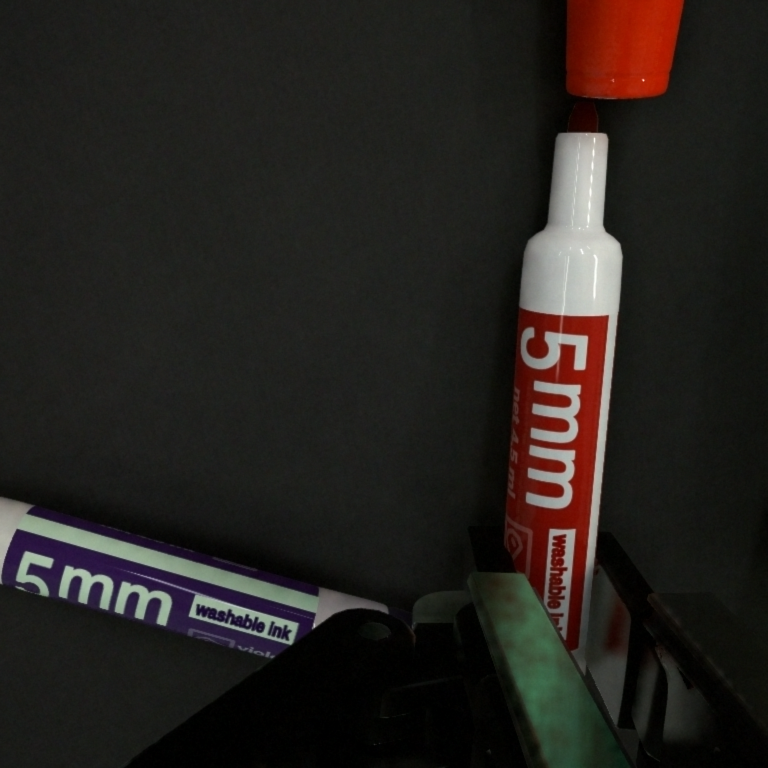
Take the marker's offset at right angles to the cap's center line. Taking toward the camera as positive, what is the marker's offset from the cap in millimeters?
-6 mm

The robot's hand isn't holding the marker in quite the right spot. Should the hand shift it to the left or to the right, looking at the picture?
It should shift it to the right.

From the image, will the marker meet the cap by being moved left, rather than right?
No

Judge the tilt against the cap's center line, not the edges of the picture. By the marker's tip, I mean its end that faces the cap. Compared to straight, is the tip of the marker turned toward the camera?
No

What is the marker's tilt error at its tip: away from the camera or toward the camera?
The tip is off by 13° away from the camera.
